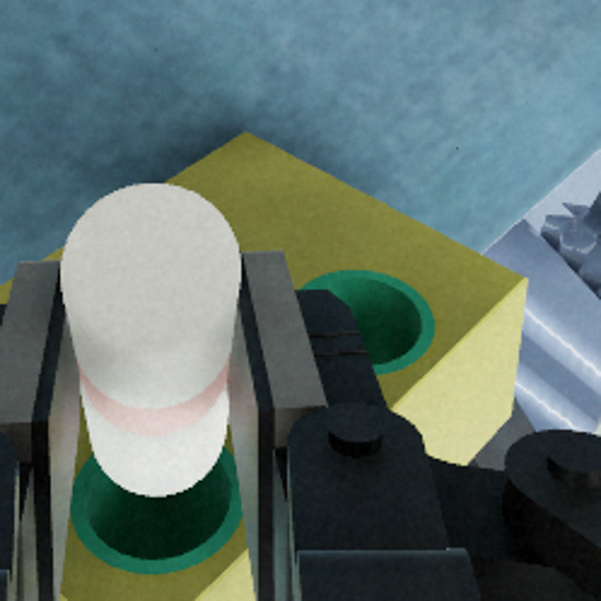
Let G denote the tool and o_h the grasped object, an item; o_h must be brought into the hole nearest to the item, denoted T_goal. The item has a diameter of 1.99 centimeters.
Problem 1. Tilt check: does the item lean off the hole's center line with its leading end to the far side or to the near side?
Far side
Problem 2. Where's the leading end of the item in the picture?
(158, 425)
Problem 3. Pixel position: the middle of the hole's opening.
(158, 495)
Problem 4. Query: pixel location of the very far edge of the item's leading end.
(155, 356)
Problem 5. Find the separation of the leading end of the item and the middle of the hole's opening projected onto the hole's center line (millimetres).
14.2
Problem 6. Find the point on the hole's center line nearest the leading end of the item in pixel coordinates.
(155, 426)
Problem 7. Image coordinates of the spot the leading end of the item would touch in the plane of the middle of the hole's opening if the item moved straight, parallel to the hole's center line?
(161, 493)
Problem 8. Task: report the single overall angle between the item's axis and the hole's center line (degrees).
27
